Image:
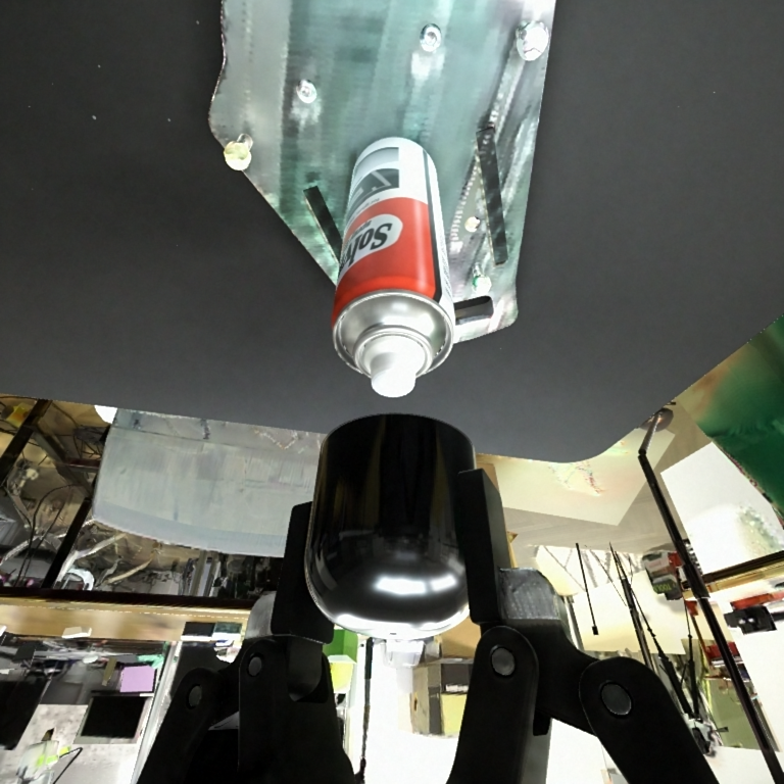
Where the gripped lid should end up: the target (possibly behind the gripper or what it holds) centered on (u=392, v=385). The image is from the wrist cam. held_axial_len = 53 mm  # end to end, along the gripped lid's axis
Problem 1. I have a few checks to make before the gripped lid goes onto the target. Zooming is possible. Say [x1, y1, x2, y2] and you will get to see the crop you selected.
[150, 300, 540, 690]
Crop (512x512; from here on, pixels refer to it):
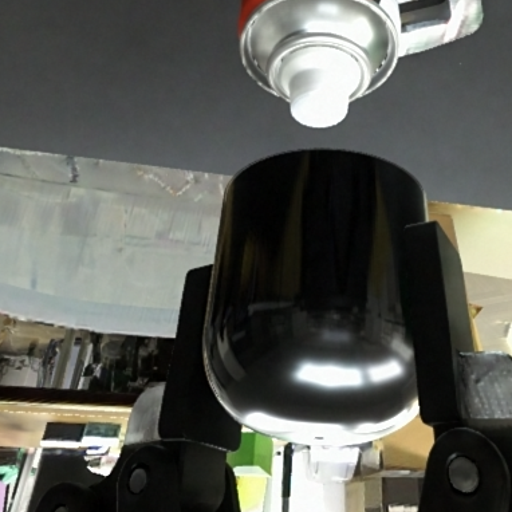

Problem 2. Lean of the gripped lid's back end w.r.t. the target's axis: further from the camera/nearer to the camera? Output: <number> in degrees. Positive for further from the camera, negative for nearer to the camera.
-1

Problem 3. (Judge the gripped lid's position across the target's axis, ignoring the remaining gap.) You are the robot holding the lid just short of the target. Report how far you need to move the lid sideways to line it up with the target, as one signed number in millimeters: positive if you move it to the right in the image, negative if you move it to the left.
-2 mm

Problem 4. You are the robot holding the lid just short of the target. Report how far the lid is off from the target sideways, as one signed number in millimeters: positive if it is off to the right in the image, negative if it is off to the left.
+2 mm

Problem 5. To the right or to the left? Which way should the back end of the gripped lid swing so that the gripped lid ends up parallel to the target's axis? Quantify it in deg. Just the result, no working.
1° right

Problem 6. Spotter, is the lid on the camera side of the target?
No

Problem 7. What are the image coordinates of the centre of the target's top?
x=318, y=111

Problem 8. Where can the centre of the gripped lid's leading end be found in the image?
x=324, y=206

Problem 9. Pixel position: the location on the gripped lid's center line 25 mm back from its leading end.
x=322, y=301

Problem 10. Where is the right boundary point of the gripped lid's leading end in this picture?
x=425, y=209

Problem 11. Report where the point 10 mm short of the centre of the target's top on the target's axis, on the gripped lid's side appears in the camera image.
x=318, y=139

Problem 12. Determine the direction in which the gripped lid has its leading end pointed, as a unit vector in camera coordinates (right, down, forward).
[0.03, -0.77, 0.63]

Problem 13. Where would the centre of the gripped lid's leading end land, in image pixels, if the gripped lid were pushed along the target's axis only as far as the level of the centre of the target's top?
x=324, y=121

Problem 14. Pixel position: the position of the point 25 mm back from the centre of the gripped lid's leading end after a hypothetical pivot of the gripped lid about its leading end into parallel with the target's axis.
x=324, y=302

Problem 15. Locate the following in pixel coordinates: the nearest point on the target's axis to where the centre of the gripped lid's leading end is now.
x=317, y=198

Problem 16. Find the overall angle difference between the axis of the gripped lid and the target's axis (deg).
2
